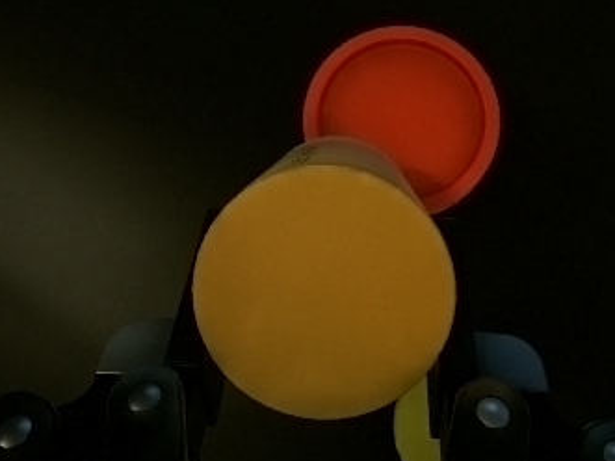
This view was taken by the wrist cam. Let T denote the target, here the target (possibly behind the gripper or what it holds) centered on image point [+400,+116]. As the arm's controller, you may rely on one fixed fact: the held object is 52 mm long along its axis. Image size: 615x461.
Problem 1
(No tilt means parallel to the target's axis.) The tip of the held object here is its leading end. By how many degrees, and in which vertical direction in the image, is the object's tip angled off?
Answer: 24° up
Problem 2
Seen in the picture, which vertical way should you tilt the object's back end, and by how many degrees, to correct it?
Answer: Up, 24°
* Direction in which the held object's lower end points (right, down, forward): [0.02, -0.11, 0.99]
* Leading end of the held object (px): [336, 208]
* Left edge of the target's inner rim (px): [317, 117]
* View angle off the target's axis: 15°
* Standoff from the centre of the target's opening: 8.1 mm
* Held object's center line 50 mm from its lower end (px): [324, 290]
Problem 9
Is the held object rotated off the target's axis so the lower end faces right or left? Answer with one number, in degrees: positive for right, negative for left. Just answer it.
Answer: -2
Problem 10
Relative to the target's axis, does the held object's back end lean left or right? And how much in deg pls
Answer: Right, 2°
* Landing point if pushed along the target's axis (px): [338, 213]
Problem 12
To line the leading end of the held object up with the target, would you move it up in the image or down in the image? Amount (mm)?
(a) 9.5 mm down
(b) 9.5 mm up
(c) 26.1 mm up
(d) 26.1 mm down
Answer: c
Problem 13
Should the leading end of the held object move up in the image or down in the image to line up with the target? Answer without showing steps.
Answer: Up
